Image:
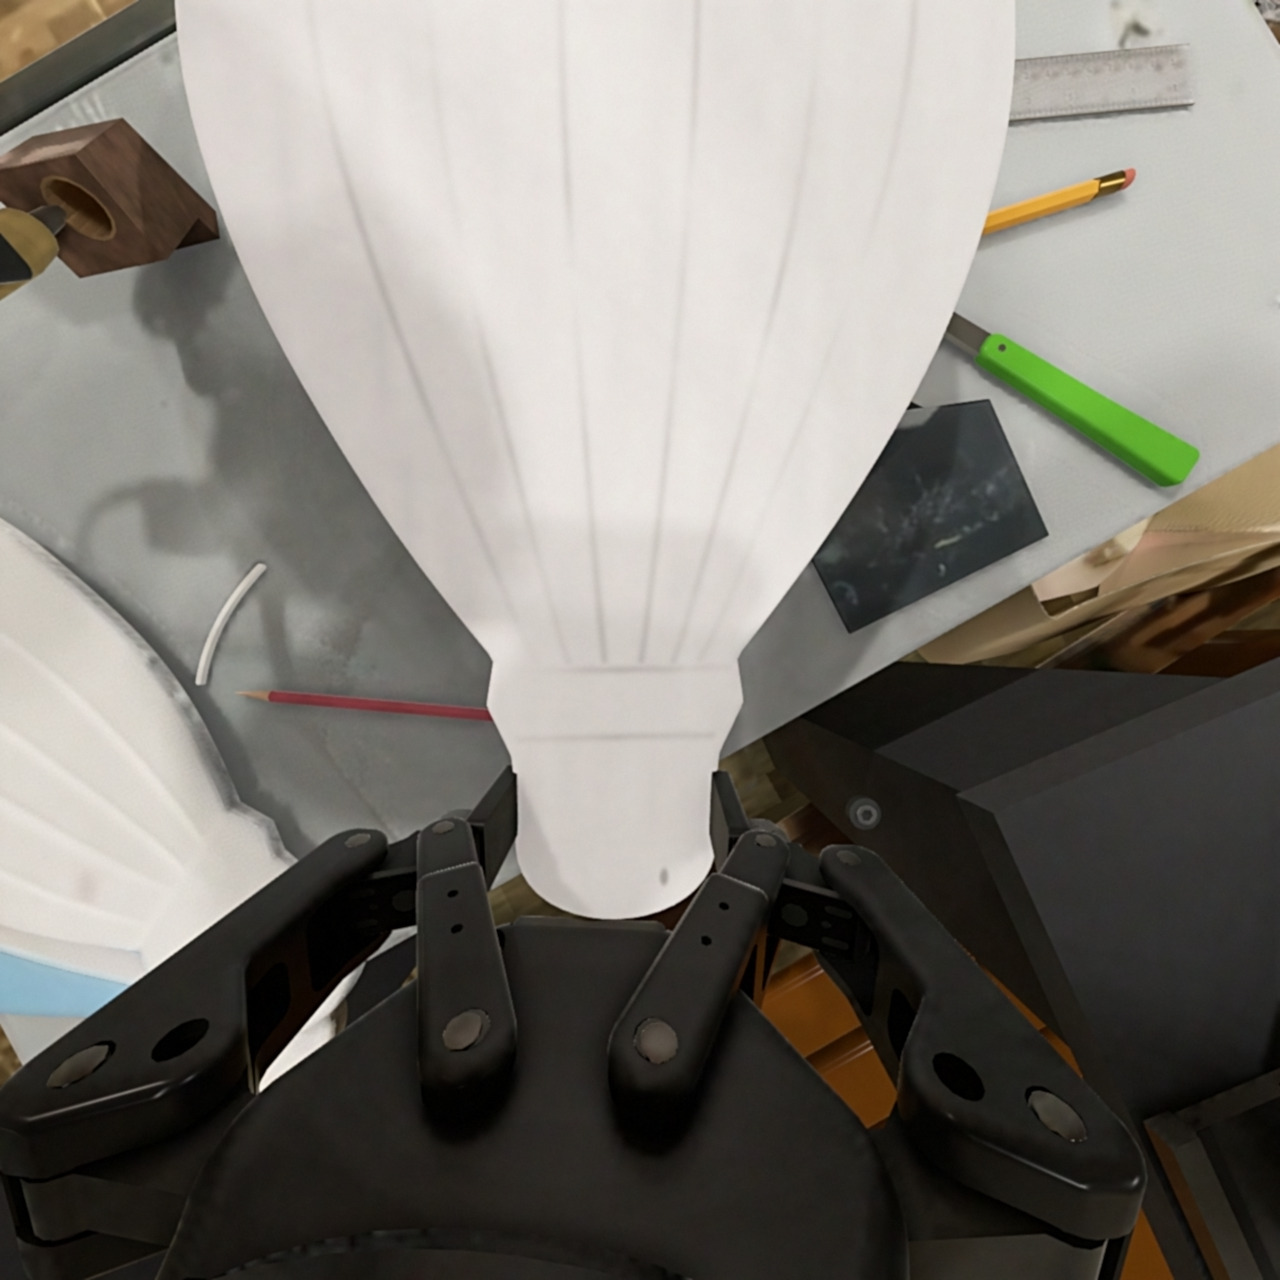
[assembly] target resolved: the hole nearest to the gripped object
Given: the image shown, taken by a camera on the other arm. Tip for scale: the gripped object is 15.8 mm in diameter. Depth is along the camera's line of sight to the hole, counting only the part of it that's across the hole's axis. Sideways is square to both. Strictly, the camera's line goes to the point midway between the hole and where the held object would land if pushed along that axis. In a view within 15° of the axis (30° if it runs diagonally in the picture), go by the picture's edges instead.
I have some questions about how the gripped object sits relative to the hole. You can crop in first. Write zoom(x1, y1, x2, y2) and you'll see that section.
zoom(0, 140, 190, 330)
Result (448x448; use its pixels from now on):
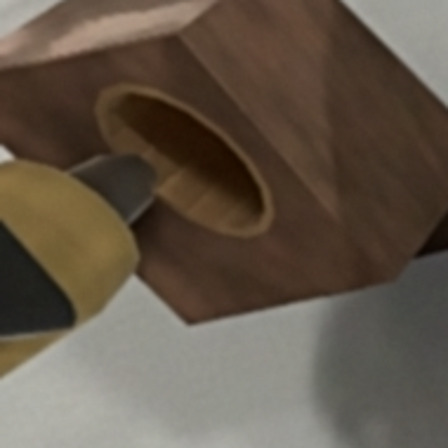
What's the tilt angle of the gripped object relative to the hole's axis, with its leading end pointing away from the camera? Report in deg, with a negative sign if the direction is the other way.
-7.6
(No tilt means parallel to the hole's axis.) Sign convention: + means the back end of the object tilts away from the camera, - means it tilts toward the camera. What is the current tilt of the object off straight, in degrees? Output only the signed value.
+7.6
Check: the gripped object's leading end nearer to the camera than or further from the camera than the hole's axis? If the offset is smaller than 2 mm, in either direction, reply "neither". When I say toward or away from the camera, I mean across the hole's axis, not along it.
further
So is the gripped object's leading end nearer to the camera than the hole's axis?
no
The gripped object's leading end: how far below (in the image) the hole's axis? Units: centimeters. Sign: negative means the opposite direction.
-0.24
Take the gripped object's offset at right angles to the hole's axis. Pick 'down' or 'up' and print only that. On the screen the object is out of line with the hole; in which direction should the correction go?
down
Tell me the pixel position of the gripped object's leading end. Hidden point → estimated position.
(143, 167)
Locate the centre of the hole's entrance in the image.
(187, 163)
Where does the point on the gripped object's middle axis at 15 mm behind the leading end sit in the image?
(89, 204)
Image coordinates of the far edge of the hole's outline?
(156, 191)
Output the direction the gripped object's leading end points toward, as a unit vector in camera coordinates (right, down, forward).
[-0.07, -0.88, 0.47]
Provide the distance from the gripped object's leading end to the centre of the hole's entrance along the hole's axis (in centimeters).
0.55
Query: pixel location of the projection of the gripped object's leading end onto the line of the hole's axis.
(174, 176)
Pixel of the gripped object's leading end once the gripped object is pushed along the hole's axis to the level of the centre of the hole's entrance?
(157, 154)
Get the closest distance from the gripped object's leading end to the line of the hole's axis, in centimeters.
0.36
